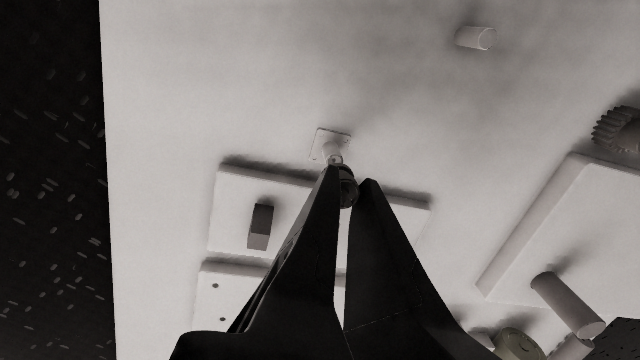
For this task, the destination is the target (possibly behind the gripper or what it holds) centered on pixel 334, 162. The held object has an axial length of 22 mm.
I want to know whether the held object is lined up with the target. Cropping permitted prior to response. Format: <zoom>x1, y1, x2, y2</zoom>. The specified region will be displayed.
<zoom>280, 120, 380, 220</zoom>
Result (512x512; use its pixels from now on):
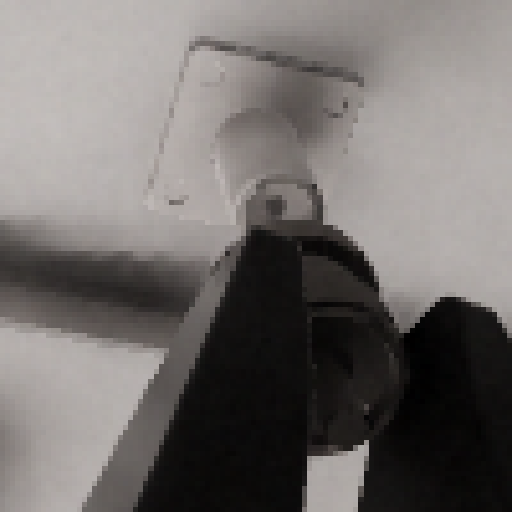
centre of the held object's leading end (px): [288, 297]
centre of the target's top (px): [278, 215]
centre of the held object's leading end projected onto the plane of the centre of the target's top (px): [274, 252]
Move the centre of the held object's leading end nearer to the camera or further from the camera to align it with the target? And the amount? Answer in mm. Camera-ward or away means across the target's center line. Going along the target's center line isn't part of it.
nearer, 3.4 mm
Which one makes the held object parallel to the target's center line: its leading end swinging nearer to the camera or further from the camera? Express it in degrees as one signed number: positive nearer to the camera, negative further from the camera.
2
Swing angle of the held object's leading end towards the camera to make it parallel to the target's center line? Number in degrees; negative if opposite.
2
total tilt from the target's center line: 3°
